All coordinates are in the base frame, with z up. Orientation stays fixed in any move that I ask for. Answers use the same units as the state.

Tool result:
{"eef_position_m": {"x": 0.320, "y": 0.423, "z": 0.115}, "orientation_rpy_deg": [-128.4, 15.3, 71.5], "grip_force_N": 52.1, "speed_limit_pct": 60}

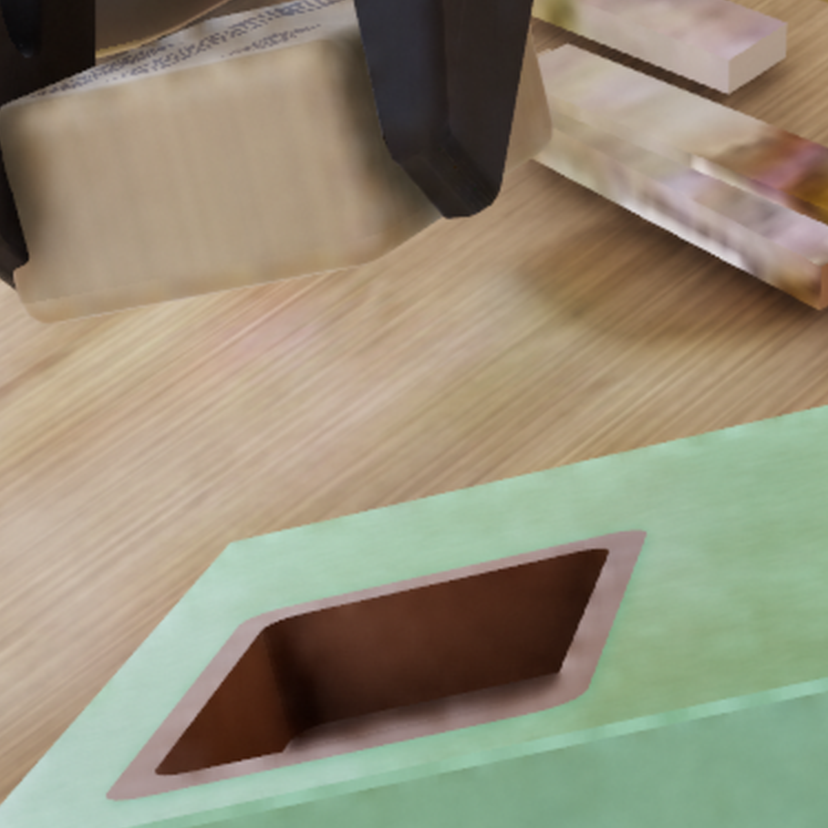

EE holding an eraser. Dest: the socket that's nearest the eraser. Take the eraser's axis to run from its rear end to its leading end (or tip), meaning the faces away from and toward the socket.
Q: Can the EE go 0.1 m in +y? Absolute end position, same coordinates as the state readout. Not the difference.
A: {"x": 0.320, "y": 0.523, "z": 0.115}
